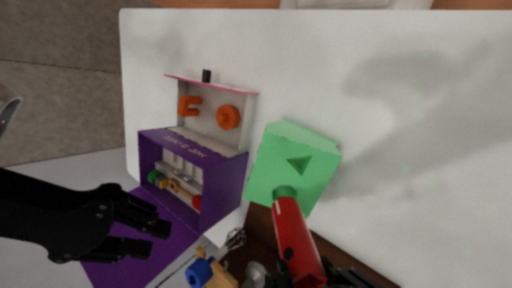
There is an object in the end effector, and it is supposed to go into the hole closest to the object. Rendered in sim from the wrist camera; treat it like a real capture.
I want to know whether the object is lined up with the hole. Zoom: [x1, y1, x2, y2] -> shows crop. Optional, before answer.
[190, 108, 370, 288]
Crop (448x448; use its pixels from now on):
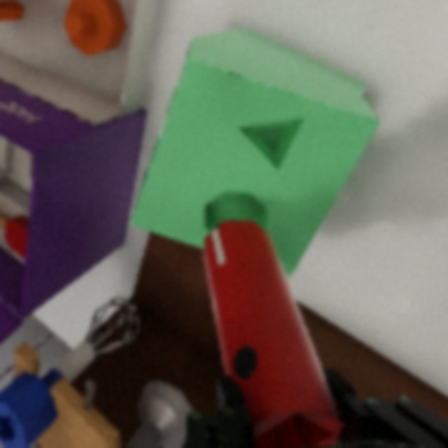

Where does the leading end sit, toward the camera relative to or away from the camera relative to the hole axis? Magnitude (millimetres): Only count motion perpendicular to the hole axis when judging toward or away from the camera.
toward, 5.0 mm

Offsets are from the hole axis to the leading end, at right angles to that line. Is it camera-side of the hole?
Yes.

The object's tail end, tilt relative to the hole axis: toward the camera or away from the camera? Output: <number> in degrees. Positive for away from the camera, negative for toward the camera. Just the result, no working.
+5

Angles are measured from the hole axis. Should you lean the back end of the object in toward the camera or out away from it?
toward

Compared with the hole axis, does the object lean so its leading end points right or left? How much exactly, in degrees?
left, 10 deg

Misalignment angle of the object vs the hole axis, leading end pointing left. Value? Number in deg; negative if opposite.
+10

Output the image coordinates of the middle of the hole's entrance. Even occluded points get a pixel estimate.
(236, 218)

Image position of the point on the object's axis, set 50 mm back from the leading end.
(252, 304)

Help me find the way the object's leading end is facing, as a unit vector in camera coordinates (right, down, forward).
[-0.07, -0.44, 0.89]

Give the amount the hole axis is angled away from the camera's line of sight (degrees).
39 deg

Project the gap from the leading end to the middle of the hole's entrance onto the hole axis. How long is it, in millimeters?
11.6 mm

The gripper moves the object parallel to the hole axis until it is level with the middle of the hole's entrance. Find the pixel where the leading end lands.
(229, 211)

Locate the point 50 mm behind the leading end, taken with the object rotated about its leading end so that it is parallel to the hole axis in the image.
(232, 299)
